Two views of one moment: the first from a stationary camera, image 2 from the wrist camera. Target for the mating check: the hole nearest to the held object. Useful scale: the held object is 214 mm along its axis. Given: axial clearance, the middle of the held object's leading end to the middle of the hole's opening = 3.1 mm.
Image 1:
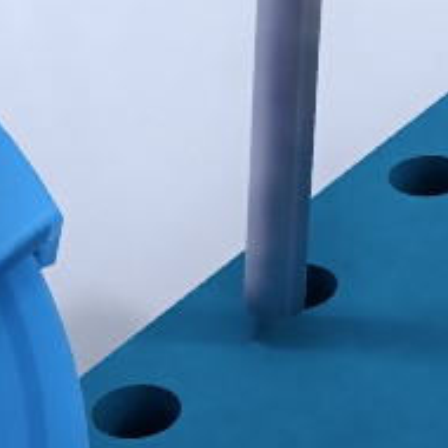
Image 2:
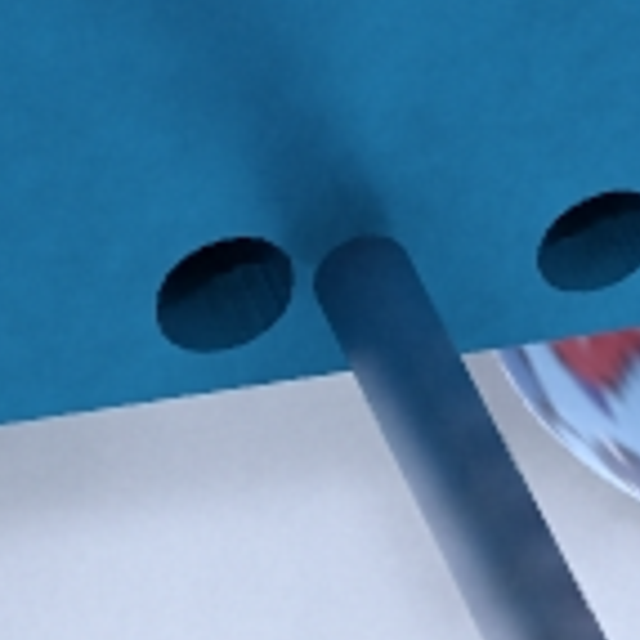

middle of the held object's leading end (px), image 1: (273, 303)
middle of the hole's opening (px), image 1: (291, 285)
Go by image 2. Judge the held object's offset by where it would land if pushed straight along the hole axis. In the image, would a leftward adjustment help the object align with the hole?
Yes
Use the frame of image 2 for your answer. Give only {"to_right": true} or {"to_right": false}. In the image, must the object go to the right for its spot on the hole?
{"to_right": false}
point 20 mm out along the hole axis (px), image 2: (339, 536)
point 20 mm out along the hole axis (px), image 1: (276, 111)
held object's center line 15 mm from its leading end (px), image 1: (285, 173)
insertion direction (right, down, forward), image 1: [0.08, 0.89, 0.44]
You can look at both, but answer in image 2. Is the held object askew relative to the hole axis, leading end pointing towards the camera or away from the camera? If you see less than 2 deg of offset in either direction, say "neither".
away
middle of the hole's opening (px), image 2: (225, 295)
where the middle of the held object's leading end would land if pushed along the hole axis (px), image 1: (276, 329)
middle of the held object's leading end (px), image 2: (361, 274)
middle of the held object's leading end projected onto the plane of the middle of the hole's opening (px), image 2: (343, 239)
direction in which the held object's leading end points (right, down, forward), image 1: [-0.07, 0.87, 0.48]
